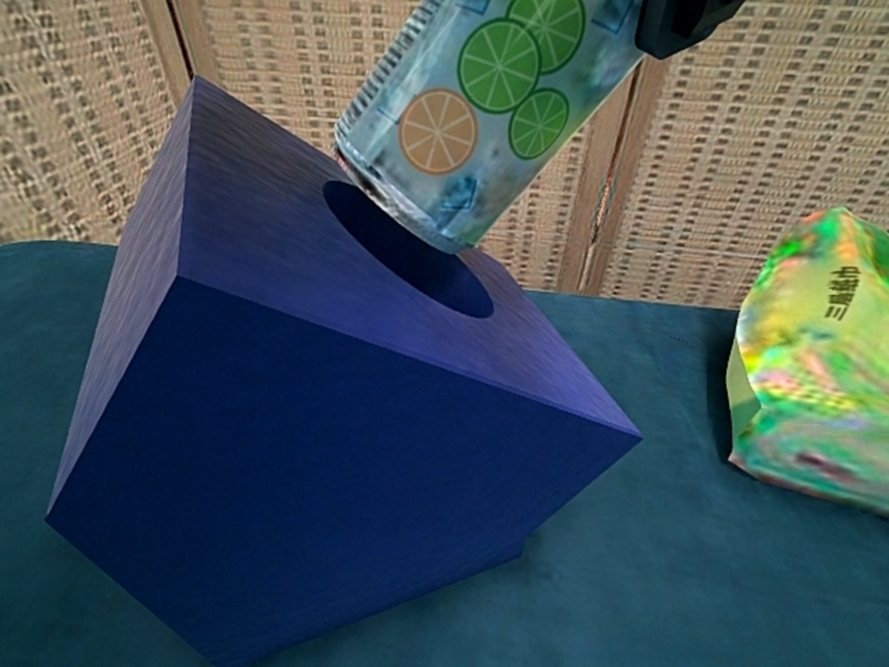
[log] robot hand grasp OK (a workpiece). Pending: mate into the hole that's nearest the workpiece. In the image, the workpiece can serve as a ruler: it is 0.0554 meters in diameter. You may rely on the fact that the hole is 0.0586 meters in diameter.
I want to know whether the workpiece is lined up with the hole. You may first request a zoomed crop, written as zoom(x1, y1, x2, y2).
zoom(140, 0, 610, 470)
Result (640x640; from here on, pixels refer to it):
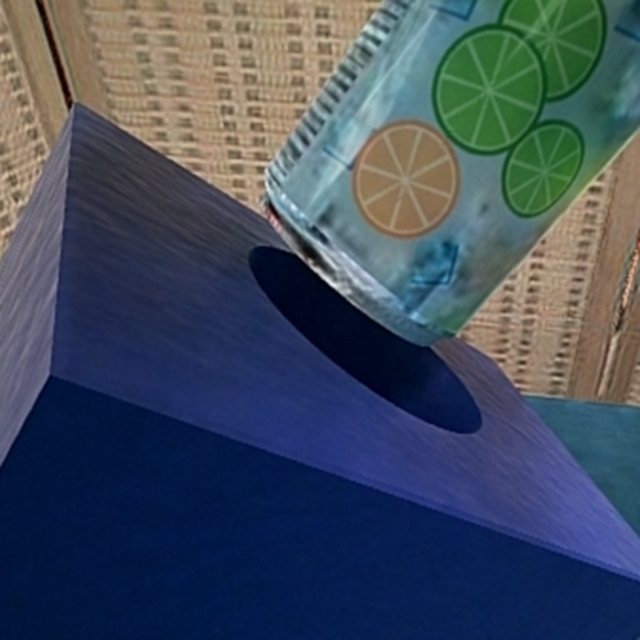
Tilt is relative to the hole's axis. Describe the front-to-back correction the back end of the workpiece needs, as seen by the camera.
Leaning toward the camera
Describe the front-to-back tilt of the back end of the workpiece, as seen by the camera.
Leaning away from the camera
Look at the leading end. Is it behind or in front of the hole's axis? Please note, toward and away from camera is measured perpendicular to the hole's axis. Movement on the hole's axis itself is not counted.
behind
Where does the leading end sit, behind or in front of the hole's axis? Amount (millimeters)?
behind, 21 mm
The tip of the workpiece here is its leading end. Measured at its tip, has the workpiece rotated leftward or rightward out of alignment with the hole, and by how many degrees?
Leftward, 3°
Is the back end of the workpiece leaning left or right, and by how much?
Right, 3°
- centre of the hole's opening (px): [373, 337]
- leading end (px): [350, 275]
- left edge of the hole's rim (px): [255, 247]
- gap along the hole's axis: 3 mm
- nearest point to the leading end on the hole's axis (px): [382, 325]
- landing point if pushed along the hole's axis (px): [343, 286]
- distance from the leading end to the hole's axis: 24 mm
